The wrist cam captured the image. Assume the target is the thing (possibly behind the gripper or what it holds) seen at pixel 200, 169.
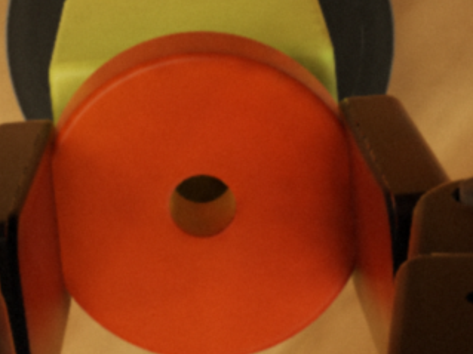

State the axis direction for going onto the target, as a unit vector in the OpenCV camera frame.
[0.06, -0.05, 1.00]
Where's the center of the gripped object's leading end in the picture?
[201, 177]
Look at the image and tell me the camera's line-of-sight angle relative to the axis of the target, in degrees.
13°
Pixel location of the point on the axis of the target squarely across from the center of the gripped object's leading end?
[200, 175]
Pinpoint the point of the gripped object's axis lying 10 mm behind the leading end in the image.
[203, 211]
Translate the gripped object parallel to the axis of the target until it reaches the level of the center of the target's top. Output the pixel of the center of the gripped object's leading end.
[201, 171]
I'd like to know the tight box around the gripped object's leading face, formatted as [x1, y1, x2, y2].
[46, 28, 357, 321]
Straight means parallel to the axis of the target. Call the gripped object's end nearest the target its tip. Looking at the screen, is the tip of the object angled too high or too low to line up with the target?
Too high
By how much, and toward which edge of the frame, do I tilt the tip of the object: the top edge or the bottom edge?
8° toward the bottom edge
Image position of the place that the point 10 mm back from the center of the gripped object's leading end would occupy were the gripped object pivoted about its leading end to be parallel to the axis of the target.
[202, 199]
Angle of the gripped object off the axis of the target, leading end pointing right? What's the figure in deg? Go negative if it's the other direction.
-1
